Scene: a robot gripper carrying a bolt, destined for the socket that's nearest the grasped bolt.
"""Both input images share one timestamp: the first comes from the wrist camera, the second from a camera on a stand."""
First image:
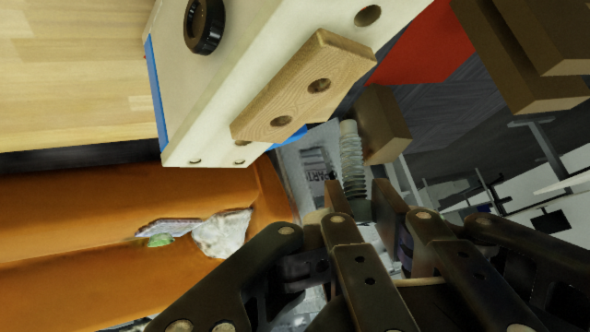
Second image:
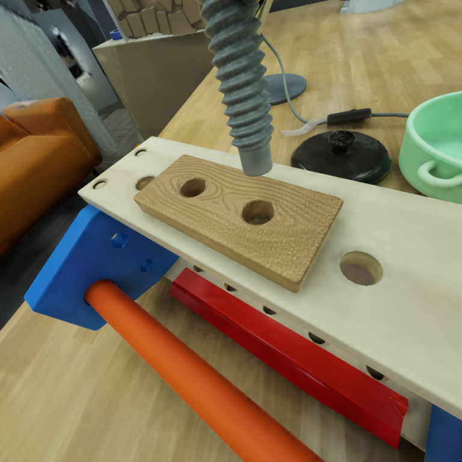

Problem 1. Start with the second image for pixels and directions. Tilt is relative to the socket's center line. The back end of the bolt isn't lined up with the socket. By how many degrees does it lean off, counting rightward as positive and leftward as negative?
-3.8°
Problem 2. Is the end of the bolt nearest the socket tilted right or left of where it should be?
right
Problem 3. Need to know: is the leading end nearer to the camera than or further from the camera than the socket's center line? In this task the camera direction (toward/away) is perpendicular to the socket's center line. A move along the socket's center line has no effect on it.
nearer
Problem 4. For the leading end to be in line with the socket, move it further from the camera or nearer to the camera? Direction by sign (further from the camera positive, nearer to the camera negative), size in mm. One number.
7.3
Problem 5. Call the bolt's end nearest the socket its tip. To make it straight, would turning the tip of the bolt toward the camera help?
No
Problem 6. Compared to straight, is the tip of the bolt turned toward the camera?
Yes
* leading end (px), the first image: [348, 122]
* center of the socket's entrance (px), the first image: [319, 86]
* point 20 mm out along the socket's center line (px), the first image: [331, 118]
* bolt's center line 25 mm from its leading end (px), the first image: [352, 169]
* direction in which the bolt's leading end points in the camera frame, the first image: [-0.05, -0.95, 0.30]
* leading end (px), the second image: [258, 170]
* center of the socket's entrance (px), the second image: [258, 211]
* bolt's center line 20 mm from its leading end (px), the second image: [243, 88]
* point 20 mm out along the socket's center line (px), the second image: [252, 170]
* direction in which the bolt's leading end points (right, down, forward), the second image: [0.25, 0.75, 0.61]
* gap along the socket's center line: 25.2 mm
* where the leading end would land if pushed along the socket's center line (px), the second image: [263, 224]
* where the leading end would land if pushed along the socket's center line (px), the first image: [332, 81]
